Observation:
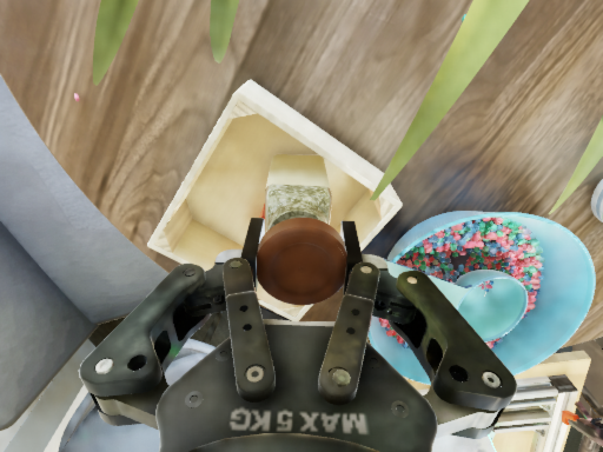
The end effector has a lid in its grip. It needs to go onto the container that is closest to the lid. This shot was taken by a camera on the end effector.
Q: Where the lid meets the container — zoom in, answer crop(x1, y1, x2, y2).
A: crop(220, 160, 380, 320)
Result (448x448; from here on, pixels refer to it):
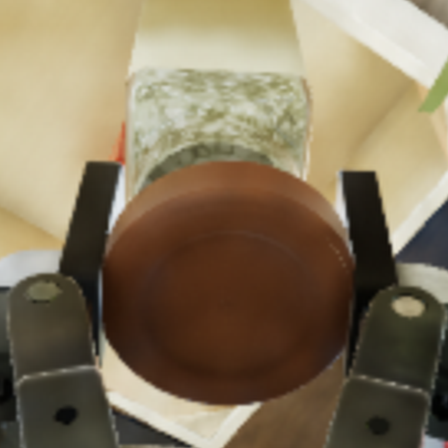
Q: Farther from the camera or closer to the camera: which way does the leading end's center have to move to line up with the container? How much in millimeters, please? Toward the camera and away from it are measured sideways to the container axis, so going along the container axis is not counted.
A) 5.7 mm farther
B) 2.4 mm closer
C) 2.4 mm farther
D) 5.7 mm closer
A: A
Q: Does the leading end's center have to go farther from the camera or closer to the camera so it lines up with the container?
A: farther
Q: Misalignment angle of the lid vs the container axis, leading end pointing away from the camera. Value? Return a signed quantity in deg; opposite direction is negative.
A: -1
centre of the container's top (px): (216, 219)
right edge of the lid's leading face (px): (353, 270)
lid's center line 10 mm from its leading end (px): (228, 302)
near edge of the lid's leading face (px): (228, 157)
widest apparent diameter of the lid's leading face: 251 px
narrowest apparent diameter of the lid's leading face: 209 px
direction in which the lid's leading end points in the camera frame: [0.00, -0.48, 0.88]
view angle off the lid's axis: 33°
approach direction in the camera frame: [0.00, -0.47, 0.88]
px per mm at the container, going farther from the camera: 4.2
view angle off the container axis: 30°
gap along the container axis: 27.8 mm
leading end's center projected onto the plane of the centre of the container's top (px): (227, 195)
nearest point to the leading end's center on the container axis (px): (215, 296)
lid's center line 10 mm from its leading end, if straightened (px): (228, 301)
